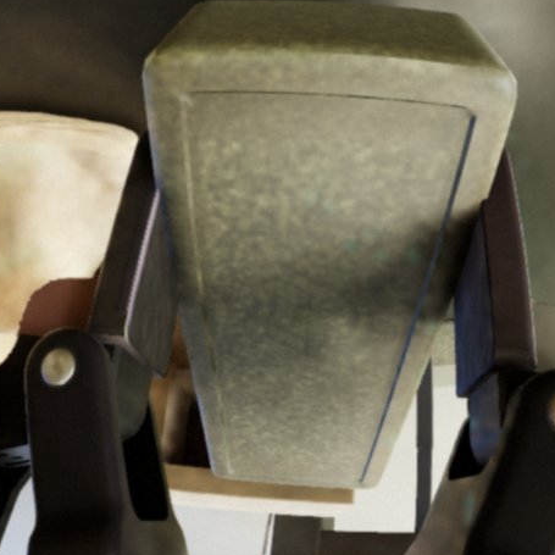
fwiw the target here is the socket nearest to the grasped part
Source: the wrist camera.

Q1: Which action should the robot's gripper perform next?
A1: Tilt the grasped part's tail end 2.2° left and 15.7° toward the bottom of the picture, pivoting on its leading end. Move the grasped part 16.8 mm left and 8.3 mm toward the top of the picture. Then guide it straight in.

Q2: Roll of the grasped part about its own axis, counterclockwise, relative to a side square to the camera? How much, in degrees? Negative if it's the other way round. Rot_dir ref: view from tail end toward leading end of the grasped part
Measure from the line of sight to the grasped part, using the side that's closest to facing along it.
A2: 0.9
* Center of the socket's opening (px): [243, 421]
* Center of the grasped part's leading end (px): [296, 443]
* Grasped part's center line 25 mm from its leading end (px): [300, 399]
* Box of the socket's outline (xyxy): [157, 368, 326, 476]
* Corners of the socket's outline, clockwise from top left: [171, 368], [326, 377], [322, 476], [157, 463]
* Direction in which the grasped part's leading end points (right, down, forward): [0.02, 0.67, 0.74]
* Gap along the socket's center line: 3.3 mm
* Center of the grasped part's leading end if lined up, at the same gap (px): [242, 418]
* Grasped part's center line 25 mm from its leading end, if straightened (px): [297, 423]
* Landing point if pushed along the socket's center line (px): [296, 445]
